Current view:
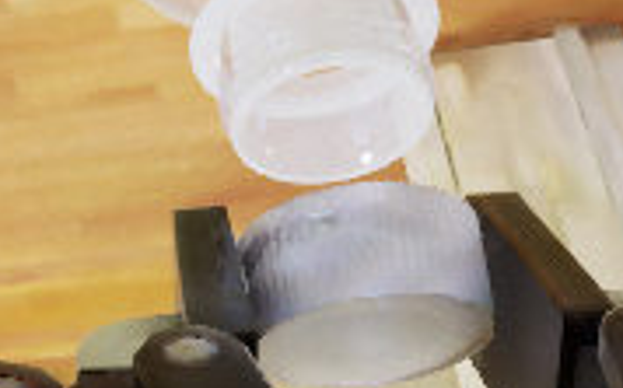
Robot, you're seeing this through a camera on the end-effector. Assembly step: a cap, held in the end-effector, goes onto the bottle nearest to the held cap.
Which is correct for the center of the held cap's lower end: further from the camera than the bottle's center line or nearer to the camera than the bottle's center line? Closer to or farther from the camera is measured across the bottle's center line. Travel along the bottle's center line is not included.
Further
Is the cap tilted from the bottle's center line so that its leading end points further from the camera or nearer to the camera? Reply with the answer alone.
Nearer
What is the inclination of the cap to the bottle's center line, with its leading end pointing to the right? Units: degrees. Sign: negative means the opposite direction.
2
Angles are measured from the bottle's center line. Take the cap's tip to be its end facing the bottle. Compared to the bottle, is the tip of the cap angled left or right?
Right.
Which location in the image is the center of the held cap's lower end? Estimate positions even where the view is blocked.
(354, 239)
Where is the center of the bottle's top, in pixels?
(332, 125)
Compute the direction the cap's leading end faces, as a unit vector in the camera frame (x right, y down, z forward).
[-0.07, -0.86, 0.50]
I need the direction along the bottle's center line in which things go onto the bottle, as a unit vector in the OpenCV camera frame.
[-0.08, -0.82, 0.57]
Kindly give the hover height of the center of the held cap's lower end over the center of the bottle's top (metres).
0.0093
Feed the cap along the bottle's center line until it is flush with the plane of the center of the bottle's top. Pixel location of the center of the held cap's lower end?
(342, 179)
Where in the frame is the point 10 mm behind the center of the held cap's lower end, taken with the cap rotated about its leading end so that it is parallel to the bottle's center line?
(368, 308)
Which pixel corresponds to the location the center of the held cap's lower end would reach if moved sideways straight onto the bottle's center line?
(345, 187)
